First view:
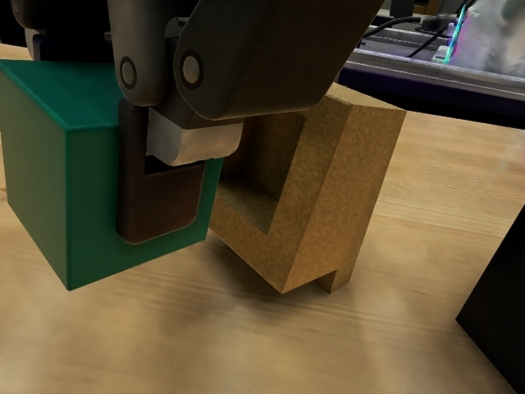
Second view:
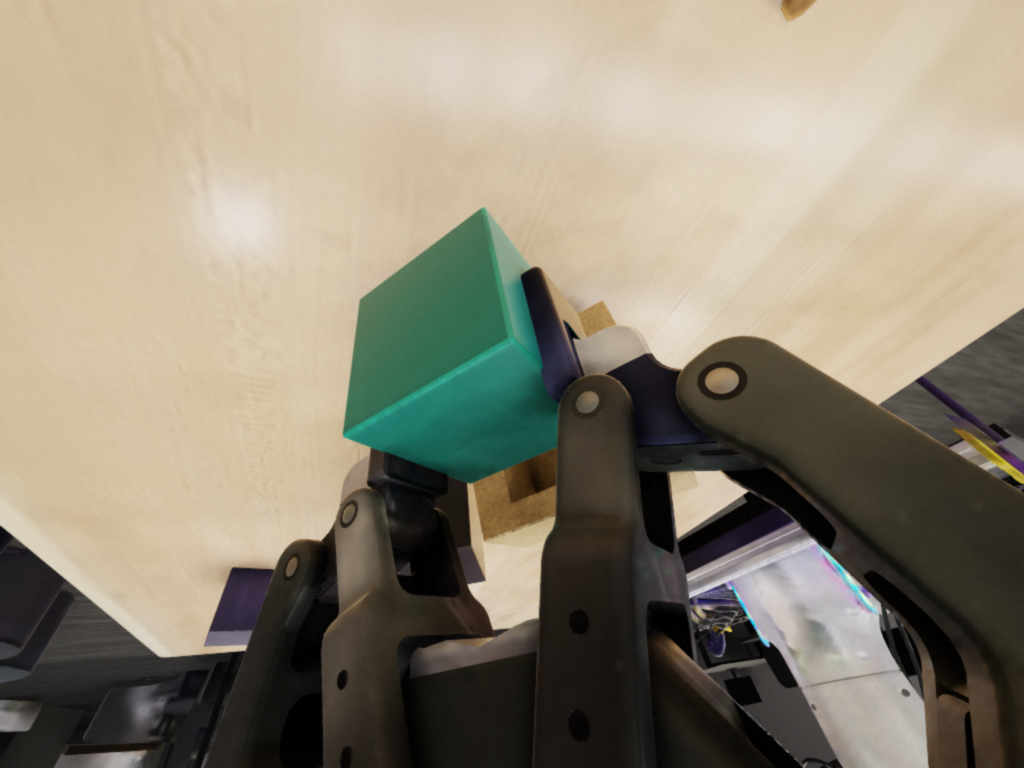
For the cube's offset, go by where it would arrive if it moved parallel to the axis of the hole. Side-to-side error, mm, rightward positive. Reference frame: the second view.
1.9 mm

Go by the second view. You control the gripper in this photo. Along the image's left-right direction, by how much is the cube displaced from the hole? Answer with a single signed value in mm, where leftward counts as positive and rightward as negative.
-1.9 mm

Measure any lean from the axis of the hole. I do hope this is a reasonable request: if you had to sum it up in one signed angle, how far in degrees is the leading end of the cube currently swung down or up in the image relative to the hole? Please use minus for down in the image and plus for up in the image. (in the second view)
-3°

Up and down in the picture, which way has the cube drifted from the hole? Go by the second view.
Down

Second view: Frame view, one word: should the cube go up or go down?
up

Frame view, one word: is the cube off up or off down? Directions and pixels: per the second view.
down

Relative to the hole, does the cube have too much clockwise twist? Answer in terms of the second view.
Yes.

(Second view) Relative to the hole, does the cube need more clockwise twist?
No.

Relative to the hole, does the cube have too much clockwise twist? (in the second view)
Yes.

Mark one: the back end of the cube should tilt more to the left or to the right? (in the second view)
right

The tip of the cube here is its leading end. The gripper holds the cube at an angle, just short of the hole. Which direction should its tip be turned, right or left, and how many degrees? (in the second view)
Left, 5 degrees
